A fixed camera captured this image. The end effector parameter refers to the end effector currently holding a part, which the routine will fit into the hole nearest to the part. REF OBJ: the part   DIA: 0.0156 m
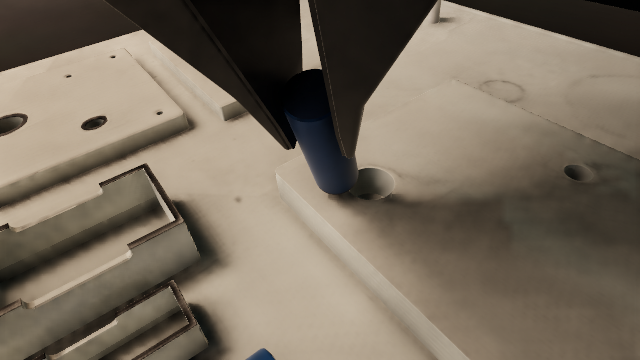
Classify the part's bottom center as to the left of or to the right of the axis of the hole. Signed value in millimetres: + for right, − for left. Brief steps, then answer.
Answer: Bottom at [336, 174], hole at [370, 183]
Gap along the axis ≈ 6.3 mm
Pushed straight in, it lands at [337, 187]
Its miss has a component of 33.2 px left
Scale that way ≈ 2.74 px/mm
Offset = 33.2 / 2.74 = 12.1 mm
Answer: -12.1
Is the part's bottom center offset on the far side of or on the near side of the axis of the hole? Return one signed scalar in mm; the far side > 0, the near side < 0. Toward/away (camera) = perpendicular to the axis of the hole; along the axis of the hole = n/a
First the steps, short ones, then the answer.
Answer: Bottom at [336, 174], hole at [370, 183]
Gap along the axis ≈ 6.3 mm
Pushed straight in, it lands at [337, 187]
Its miss has a component of 3.7 px to the near side
Scale that way ≈ 1.87 px/mm
Offset = 3.7 / 1.87 = 2.0 mm
Answer: -2.0
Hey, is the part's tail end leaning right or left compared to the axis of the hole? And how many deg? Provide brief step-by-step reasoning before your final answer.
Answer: Bottom at [336, 174]
30 mm back along its center line: [323, 132]
If it were straight, that would be at [331, 101]
The difference has a component of 7.8 px left
At about 3.38 px/mm, that's 7.8 / 3.38 = 2.3 mm
Its tail end leans asin(2.3 / 30) = 4° that way, so its bottom points right
Answer: Left, 4°
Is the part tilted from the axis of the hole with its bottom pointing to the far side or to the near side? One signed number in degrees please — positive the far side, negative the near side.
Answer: 24
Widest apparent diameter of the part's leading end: 44 px
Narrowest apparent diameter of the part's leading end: 40 px
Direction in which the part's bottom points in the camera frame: [0.16, 0.39, 0.91]
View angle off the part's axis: 25°
